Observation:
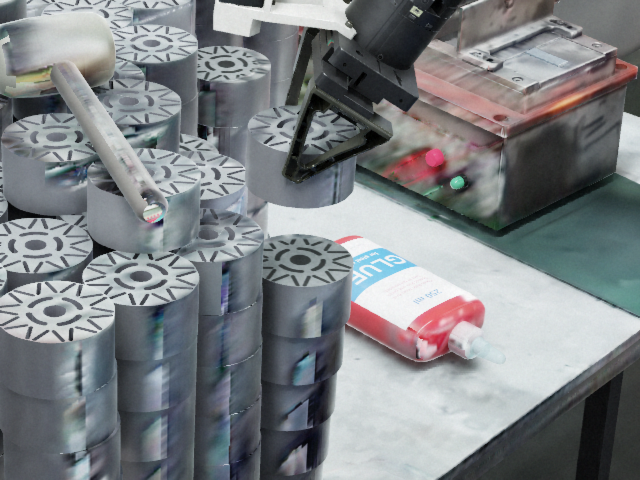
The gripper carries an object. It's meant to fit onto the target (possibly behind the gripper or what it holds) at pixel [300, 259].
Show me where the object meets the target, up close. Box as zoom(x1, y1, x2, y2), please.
zoom(180, 110, 400, 330)
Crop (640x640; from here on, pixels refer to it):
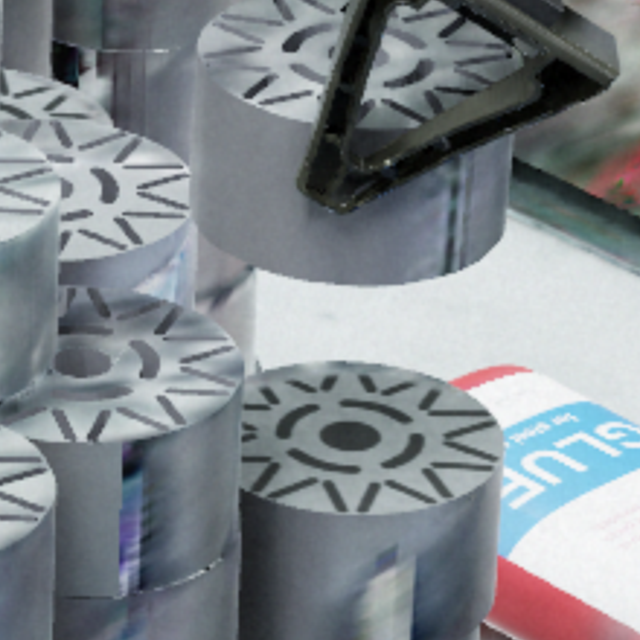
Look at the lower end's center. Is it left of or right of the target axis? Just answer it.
left
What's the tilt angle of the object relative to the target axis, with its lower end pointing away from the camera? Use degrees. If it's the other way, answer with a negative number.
0
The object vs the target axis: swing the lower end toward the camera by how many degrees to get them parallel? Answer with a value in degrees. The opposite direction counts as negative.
0
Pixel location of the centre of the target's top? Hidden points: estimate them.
(350, 435)
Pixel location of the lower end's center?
(347, 211)
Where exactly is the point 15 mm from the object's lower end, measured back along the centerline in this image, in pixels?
(351, 154)
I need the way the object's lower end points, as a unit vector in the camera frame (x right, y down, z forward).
[-0.07, 0.87, 0.48]
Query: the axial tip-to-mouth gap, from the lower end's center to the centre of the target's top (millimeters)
60.3
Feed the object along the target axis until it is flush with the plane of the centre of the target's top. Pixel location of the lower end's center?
(335, 434)
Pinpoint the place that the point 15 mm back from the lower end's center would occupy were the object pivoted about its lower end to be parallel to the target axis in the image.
(349, 154)
